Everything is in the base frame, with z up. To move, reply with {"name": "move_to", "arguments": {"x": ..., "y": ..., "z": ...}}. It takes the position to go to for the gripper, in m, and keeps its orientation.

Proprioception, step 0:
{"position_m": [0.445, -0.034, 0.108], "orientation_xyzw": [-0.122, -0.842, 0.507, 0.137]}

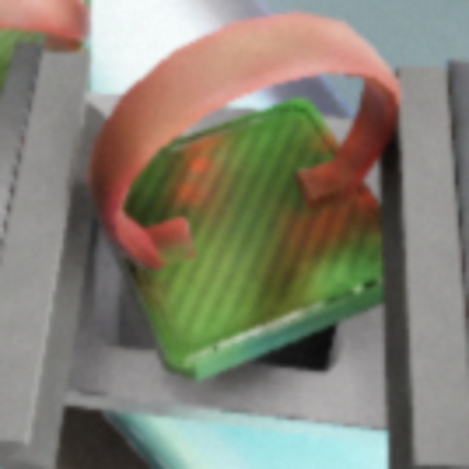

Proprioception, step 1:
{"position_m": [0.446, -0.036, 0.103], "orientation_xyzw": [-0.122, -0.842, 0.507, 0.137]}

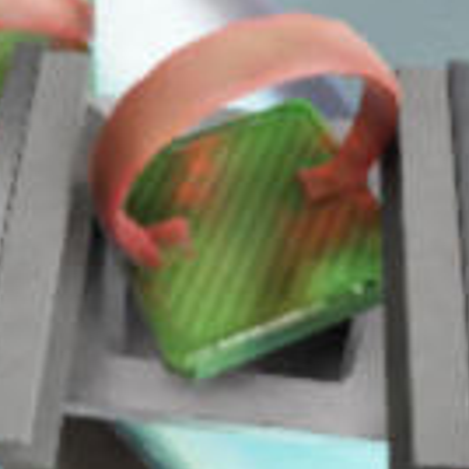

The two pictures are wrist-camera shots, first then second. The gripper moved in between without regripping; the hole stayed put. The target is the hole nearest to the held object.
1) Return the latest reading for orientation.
[-0.122, -0.842, 0.507, 0.137]
